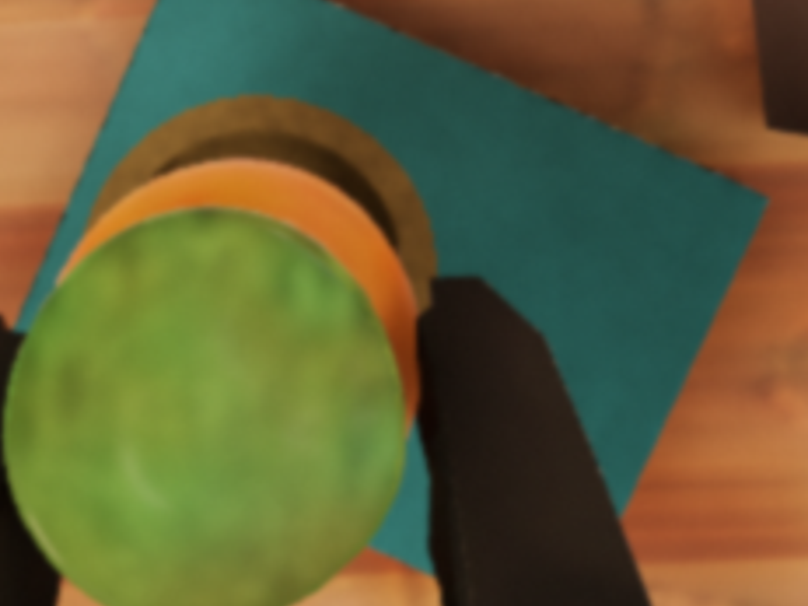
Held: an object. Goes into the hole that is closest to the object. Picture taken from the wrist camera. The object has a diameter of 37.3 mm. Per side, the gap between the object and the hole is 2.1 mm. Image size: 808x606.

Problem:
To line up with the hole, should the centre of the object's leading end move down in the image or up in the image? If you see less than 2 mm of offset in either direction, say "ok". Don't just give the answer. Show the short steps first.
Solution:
Leading end at [243, 326], hole at [257, 274]
Gap along the axis ≈ 41.7 mm
Pushed straight in, it lands at [263, 246]
Its miss has a component of 27.6 px up in the image
Scale that way ≈ 6.96 px/mm
Offset = 27.6 / 6.96 = 4.0 mm
So: Down

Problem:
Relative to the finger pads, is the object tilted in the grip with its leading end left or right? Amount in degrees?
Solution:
0°

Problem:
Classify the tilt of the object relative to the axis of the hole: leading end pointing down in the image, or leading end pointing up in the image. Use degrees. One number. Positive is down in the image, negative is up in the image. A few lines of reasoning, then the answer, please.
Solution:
Leading end at [243, 326]
30 mm back along its center line: [220, 387]
If it were straight, that would be at [220, 421]
The difference has a component of 33.9 px up in the image
At about 11.47 px/mm, that's 33.9 / 11.47 = 3.0 mm
Its tail end leans asin(3.0 / 30) = 6° that way, so its leading end points down in the image
So: 6
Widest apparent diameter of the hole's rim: 291 px
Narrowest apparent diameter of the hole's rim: 286 px
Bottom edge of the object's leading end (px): [242, 498]
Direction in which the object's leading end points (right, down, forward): [0.07, 0.08, 0.99]
